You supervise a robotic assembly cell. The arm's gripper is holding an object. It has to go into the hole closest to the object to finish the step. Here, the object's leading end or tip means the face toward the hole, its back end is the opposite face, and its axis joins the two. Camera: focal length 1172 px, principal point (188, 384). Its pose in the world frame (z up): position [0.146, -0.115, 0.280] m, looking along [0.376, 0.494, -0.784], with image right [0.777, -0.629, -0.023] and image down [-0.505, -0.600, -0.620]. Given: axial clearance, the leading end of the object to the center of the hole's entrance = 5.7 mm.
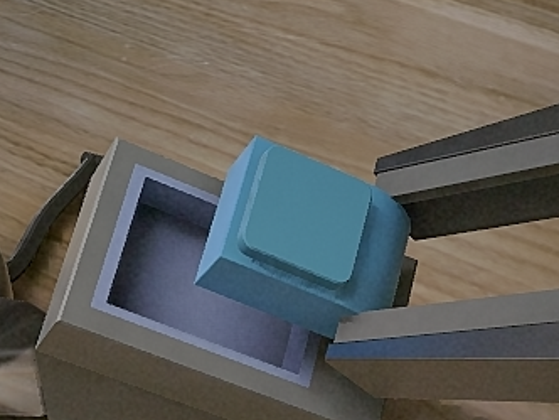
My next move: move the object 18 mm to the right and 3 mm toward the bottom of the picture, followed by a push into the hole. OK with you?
No. That move goes the wrong way. Move the object 18 mm to the left and 3 mm toward the bottom of the picture. Then slide it straight in.
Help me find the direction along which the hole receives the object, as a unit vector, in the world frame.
[0.00, 0.52, -0.85]
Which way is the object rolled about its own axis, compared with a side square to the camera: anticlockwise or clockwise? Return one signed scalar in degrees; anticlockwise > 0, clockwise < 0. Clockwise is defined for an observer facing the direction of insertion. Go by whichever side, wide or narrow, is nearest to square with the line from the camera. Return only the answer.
29.8
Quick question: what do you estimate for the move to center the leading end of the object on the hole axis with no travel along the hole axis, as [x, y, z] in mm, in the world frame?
[-16.9, 6.7, 4.0]
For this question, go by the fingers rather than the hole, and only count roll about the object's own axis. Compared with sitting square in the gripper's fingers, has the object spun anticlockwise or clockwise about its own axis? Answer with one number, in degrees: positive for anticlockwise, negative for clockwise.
0.3
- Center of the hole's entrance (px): (222, 275)
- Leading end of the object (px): (301, 262)
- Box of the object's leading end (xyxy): [193, 169, 401, 356]
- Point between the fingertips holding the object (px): (379, 276)
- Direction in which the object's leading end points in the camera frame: [-0.29, 0.24, 0.92]
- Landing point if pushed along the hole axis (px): (292, 269)
